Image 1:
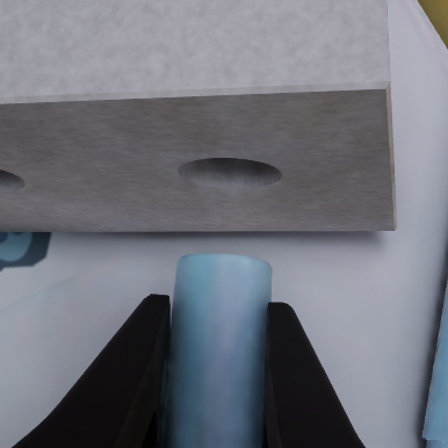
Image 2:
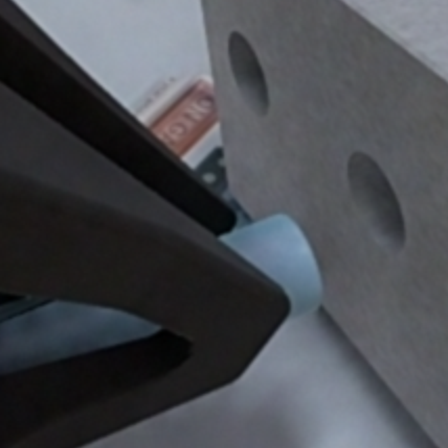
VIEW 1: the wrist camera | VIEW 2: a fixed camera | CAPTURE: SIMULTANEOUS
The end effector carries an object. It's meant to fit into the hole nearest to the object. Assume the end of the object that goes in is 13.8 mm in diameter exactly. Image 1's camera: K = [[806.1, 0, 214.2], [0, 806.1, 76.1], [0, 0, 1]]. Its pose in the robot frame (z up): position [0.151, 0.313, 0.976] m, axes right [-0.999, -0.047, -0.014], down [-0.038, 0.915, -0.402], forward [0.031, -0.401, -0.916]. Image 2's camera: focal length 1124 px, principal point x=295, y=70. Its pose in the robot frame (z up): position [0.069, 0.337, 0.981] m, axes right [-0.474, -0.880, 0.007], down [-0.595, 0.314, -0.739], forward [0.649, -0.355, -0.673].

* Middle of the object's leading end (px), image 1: x=224, y=262
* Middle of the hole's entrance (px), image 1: x=229, y=174
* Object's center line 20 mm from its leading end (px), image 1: x=215, y=412
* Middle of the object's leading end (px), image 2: x=300, y=260
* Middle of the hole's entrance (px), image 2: x=375, y=202
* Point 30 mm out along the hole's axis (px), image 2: x=170, y=287
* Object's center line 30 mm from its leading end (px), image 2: x=88, y=347
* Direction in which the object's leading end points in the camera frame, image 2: [0.89, -0.31, 0.34]
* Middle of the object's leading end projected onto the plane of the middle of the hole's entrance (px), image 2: x=371, y=229
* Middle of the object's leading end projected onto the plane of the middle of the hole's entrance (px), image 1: x=227, y=185
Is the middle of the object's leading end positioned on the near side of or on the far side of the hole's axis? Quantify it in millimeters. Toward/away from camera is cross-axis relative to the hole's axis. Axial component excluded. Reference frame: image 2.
Far side, 5.1 mm
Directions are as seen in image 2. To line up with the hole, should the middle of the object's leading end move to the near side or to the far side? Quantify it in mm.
Near side, 5.1 mm
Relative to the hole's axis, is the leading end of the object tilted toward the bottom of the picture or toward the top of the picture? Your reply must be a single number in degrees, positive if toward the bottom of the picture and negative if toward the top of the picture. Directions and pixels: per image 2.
1
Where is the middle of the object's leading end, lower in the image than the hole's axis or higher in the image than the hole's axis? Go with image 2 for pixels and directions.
Lower
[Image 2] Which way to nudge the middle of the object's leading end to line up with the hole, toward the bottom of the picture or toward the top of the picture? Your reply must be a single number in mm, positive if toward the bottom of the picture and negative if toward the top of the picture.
-3.2
